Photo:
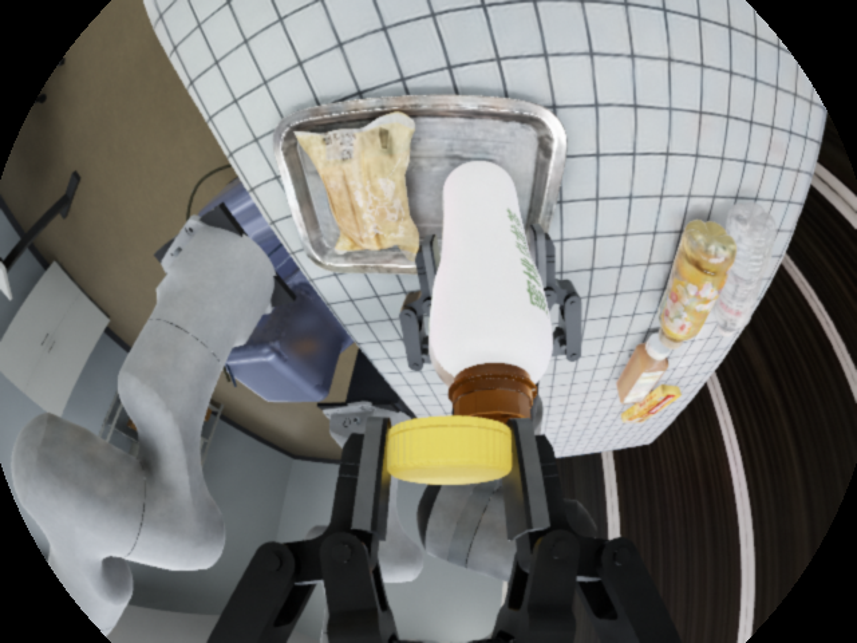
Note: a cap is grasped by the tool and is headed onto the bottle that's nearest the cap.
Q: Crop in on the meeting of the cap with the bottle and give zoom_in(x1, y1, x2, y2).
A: zoom_in(280, 220, 620, 560)
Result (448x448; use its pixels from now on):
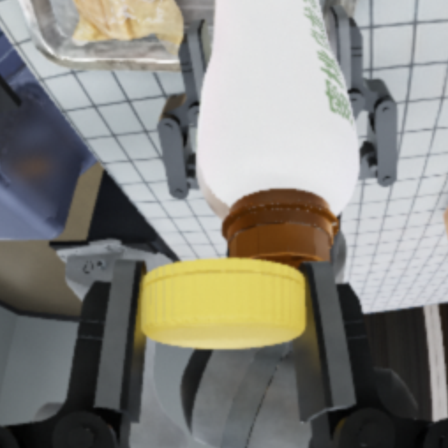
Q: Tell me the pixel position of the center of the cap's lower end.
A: (223, 284)
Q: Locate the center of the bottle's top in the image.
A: (280, 272)
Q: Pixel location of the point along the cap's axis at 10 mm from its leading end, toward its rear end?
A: (223, 323)
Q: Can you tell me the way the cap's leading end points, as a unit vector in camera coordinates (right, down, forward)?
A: [0.03, -0.79, 0.61]
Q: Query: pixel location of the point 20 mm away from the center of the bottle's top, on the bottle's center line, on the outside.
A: (280, 331)
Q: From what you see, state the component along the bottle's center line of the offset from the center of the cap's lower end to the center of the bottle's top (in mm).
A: 14.7 mm
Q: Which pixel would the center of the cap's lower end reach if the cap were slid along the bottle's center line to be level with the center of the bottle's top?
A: (226, 232)
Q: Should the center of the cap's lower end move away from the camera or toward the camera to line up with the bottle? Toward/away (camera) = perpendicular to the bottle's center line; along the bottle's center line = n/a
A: Away
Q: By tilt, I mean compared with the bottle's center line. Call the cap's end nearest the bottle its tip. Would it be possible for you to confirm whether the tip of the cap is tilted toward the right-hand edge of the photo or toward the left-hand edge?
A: It is tilted toward the left-hand edge.
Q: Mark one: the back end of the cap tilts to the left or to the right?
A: right
